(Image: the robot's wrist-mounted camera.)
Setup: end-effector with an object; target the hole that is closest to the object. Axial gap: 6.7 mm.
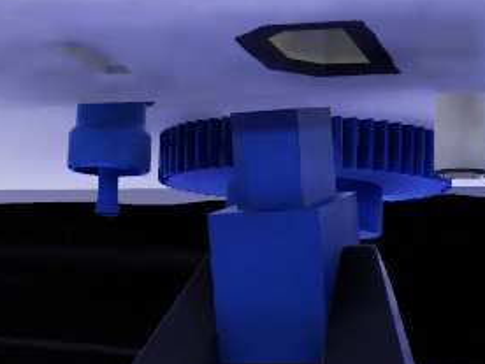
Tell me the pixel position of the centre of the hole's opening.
[317, 52]

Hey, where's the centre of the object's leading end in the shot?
[280, 109]

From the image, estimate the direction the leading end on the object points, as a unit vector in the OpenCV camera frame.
[-0.07, -0.99, -0.09]

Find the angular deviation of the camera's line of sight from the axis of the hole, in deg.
76

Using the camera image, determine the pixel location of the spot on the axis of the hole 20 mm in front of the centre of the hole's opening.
[313, 228]

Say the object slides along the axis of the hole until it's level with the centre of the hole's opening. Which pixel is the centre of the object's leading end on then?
[281, 51]

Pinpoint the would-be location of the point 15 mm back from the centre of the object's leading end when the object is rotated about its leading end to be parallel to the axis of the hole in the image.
[276, 243]

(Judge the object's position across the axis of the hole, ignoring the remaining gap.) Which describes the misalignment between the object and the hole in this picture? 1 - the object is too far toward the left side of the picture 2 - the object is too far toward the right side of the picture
1

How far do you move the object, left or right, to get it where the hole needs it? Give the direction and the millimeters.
4 mm right

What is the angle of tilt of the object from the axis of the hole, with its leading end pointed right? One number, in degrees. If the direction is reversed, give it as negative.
-6

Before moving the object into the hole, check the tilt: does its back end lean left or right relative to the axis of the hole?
Right

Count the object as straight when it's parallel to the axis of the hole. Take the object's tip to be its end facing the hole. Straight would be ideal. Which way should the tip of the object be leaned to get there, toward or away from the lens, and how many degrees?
Away from the lens, 11°

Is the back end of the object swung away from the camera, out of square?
Yes
